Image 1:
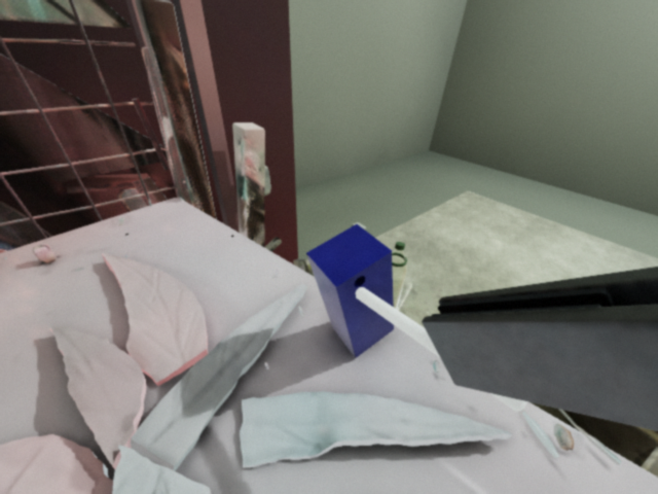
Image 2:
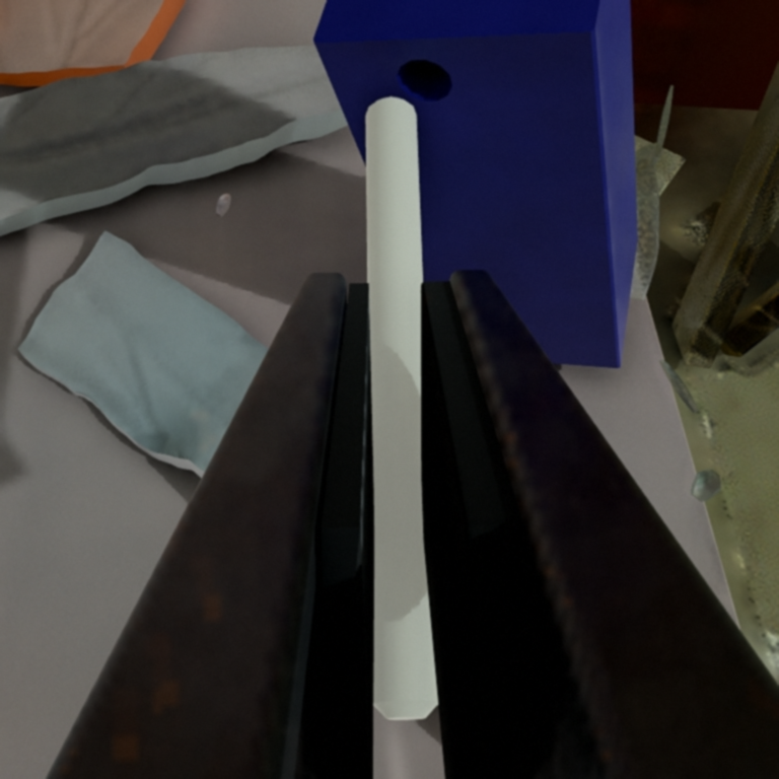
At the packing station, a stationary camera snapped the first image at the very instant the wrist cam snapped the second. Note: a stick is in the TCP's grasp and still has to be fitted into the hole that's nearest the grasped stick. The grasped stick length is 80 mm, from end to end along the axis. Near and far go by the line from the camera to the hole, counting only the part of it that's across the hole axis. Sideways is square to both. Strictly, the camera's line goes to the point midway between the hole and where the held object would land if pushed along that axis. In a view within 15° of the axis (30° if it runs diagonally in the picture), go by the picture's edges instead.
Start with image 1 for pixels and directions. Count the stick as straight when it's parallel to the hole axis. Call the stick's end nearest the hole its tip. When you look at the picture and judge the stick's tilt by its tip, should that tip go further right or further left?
The tip should go further right.
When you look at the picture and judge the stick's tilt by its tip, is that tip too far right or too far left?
The tip is too far left.
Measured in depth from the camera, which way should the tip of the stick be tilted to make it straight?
Away from the camera
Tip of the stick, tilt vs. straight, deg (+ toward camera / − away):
9°
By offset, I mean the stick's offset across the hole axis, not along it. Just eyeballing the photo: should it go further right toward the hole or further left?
It should go further right.
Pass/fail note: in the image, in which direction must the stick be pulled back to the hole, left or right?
Right
